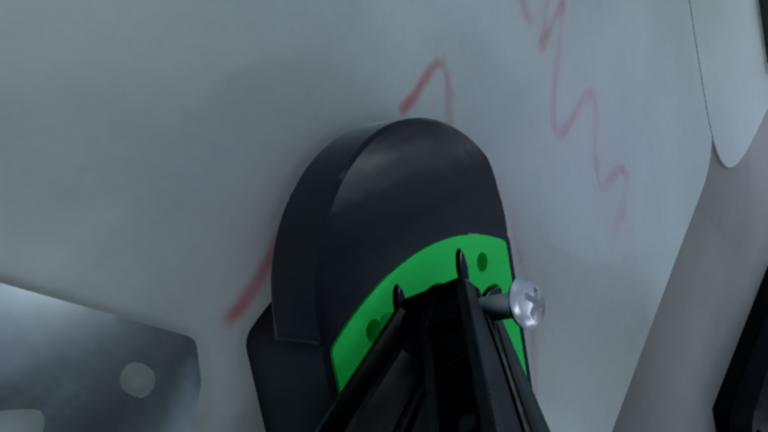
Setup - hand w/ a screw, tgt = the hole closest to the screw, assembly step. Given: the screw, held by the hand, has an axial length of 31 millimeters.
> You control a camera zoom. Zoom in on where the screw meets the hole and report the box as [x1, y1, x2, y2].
[290, 162, 560, 432]
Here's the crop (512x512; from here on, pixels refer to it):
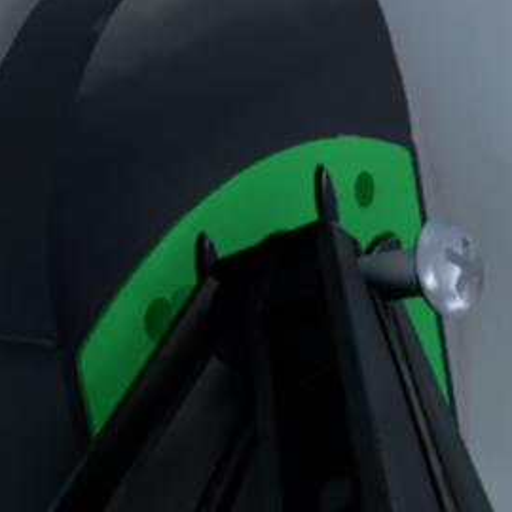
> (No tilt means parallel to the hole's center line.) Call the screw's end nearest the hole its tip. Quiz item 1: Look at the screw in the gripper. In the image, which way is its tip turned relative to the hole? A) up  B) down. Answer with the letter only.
B
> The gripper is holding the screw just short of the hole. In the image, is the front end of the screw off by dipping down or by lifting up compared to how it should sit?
down
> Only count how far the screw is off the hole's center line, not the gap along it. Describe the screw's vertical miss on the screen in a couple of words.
Too far up
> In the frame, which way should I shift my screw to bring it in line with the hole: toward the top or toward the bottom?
bottom
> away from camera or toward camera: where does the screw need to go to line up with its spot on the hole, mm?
away from camera, 0.9 mm
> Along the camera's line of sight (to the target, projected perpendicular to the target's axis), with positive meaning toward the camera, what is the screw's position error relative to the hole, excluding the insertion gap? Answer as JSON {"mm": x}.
{"mm": 0.9}
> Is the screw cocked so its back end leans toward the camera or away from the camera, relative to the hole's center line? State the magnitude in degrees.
9° toward
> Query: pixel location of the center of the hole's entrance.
(159, 321)
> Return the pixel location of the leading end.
(185, 307)
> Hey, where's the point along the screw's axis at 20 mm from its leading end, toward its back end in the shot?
(353, 281)
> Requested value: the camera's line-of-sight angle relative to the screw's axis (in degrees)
44
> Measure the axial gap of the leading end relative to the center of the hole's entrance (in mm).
3.6
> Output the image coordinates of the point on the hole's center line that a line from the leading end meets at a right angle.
(189, 324)
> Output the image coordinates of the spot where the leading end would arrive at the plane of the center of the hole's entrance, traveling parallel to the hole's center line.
(155, 305)
